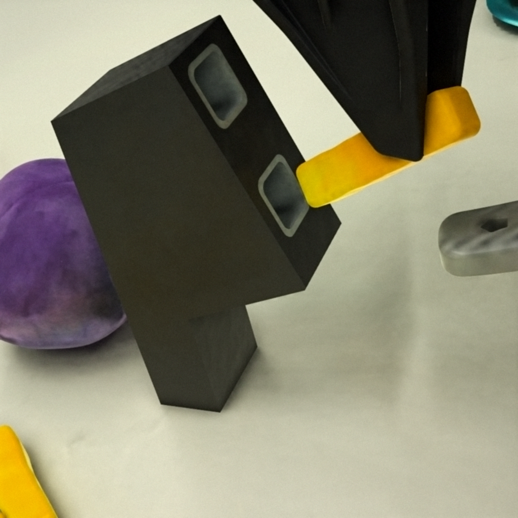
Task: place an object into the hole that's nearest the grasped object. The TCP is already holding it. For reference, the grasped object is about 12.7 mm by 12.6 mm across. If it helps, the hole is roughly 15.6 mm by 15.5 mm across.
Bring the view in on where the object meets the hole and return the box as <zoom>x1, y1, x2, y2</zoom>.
<zoom>220, 90, 430, 300</zoom>
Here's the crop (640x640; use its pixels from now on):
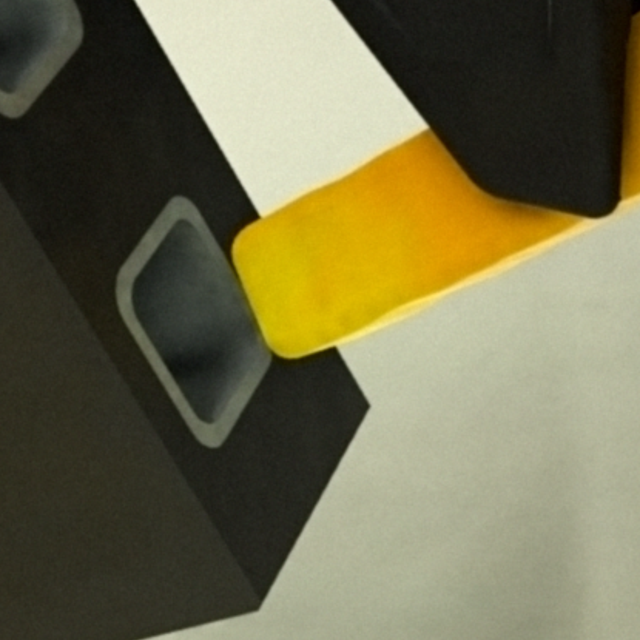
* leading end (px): (277,295)

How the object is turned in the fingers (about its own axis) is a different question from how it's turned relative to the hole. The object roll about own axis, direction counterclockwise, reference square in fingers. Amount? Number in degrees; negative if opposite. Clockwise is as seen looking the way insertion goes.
-5.5

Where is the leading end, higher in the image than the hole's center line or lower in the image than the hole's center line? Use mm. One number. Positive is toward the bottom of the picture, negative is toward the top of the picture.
0
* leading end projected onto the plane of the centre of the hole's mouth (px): (193,323)
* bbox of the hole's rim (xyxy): [122, 208, 265, 436]

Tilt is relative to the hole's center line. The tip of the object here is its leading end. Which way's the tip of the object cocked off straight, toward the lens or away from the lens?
Away

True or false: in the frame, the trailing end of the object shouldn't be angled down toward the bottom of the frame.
False

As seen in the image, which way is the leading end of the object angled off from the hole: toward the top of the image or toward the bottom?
bottom
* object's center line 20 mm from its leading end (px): (436,214)
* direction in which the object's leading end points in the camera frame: [-0.62, 0.28, 0.73]
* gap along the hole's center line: 9 mm

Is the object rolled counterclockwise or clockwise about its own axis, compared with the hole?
clockwise
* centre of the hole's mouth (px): (196,321)
